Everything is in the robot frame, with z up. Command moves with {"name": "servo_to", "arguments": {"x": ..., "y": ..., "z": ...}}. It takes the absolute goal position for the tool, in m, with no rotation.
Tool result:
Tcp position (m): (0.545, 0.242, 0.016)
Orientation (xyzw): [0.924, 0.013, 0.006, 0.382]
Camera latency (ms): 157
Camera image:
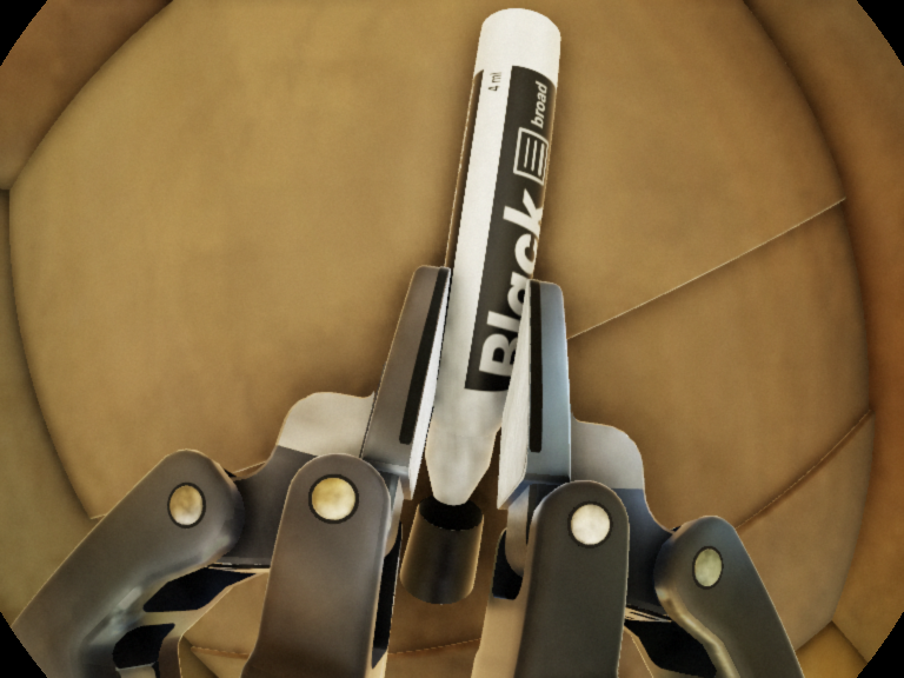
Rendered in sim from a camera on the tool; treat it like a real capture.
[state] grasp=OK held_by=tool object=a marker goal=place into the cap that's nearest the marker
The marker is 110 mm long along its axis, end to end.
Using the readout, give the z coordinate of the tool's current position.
0.016
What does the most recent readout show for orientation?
[0.924, 0.013, 0.006, 0.382]
